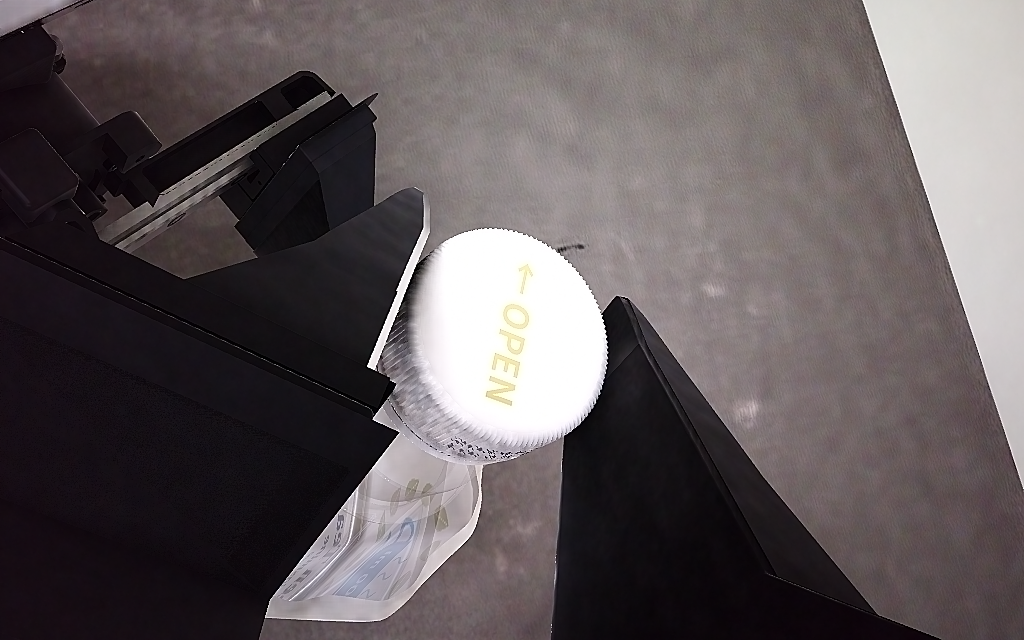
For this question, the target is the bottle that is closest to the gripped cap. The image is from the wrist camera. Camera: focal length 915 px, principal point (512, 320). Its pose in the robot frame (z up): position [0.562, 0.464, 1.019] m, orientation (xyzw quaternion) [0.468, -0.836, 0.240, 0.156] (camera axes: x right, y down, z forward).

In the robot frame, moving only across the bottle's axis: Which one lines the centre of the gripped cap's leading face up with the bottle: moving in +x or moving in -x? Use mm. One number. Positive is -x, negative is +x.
+3.0

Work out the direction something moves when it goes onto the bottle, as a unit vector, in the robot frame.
[0.00, 0.00, -1.00]

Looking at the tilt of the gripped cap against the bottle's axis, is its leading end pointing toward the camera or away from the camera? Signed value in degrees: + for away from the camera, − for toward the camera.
0

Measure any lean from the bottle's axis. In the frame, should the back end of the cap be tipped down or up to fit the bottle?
down

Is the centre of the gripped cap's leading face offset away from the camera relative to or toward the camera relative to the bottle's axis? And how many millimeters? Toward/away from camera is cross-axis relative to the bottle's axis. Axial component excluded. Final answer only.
6.0 mm away

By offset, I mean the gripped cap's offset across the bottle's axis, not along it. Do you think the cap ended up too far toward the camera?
No

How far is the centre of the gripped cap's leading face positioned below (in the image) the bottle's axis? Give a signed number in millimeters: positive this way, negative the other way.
-3.8

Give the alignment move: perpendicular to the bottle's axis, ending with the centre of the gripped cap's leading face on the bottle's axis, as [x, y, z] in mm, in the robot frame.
[-3.0, 6.4, 0.0]

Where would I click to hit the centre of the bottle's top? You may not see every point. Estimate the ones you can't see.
(428, 408)

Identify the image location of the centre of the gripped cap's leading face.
(466, 362)

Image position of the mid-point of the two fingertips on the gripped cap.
(509, 271)

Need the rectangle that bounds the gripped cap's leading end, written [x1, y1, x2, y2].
[367, 264, 557, 465]

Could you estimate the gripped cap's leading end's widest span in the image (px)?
208

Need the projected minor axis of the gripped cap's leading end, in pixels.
181

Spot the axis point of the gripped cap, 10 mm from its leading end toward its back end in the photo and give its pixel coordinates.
(497, 342)

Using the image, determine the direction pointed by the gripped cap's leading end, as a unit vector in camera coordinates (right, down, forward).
[-0.46, 0.30, 0.84]

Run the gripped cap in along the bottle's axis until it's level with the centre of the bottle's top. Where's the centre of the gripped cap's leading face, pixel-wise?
(450, 369)
